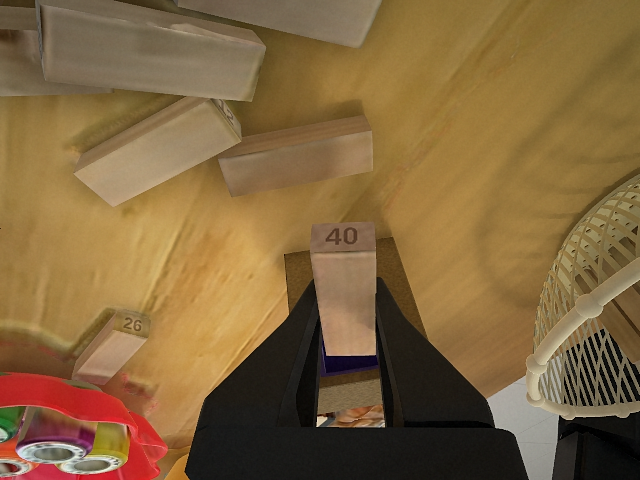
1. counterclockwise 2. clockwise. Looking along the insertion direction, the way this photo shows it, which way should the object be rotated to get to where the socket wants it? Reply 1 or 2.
1
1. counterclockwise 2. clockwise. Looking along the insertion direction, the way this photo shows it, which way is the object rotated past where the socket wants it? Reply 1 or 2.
2
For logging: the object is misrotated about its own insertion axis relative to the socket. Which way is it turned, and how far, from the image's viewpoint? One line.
clockwise 9 degrees
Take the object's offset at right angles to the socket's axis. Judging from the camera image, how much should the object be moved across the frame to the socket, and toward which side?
1 mm toward the left
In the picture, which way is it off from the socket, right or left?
right
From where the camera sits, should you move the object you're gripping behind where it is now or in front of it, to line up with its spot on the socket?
Behind
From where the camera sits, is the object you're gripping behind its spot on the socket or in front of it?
In front
